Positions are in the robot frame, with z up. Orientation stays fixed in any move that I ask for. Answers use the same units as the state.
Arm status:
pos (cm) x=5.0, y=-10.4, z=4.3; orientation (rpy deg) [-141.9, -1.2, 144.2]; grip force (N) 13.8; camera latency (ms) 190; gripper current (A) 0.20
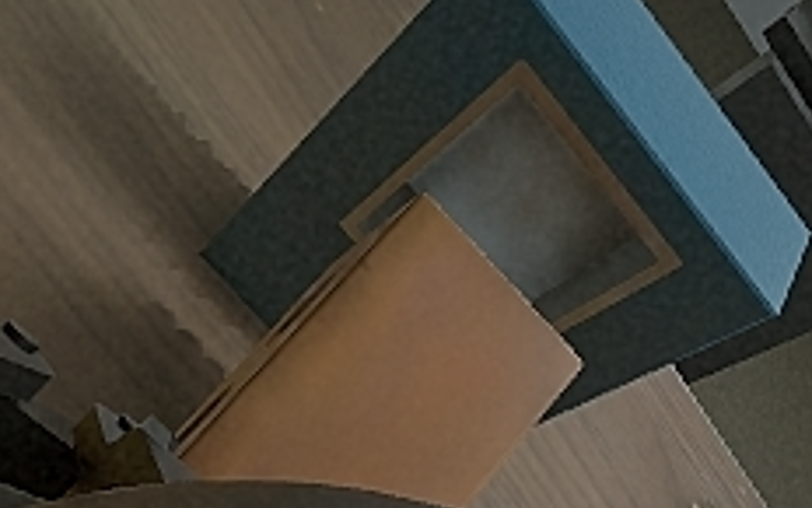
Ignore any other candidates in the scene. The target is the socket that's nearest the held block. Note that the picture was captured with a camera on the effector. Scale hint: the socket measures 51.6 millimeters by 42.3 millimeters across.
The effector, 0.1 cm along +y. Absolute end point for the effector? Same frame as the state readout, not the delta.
x=5.0, y=-10.3, z=4.3
